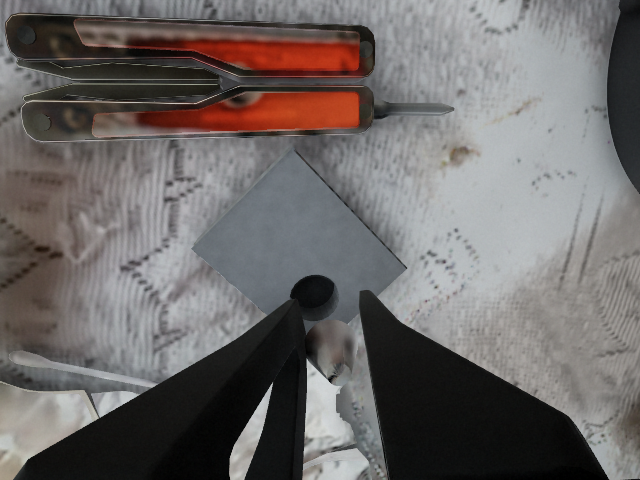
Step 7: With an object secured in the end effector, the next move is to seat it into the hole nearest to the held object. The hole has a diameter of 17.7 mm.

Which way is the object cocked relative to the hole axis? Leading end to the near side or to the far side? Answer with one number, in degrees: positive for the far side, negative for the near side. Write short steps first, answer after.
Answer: Leading end at x=330, y=345
10 mm back along its center line: x=335, y=360
If it were straight, that would be at x=336, y=364
The difference has a component of 3.6 px to the near side
At about 3.27 px/mm, that's 3.6 / 3.27 = 1.1 mm
Its rear end leans asin(1.1 / 10) = 6° that way, so its leading end points to the far side
Answer: 6
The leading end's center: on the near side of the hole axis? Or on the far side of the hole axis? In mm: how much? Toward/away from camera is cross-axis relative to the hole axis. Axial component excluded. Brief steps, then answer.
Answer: Leading end at x=330, y=345, hole at x=314, y=298
Gap along the axis ≈ 27.9 mm
Pushed straight in, it lands at x=318, y=306
Its miss has a component of 9.0 px to the far side
Scale that way ≈ 2.58 px/mm
Offset = 9.0 / 2.58 = 3.5 mm
Answer: 3.5 mm to the far side
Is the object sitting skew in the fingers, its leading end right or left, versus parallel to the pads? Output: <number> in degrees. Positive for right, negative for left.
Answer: -11
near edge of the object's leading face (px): x=323, y=320
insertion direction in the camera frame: [-0.13, -0.25, 0.96]
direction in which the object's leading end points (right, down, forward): [-0.10, -0.15, 0.98]
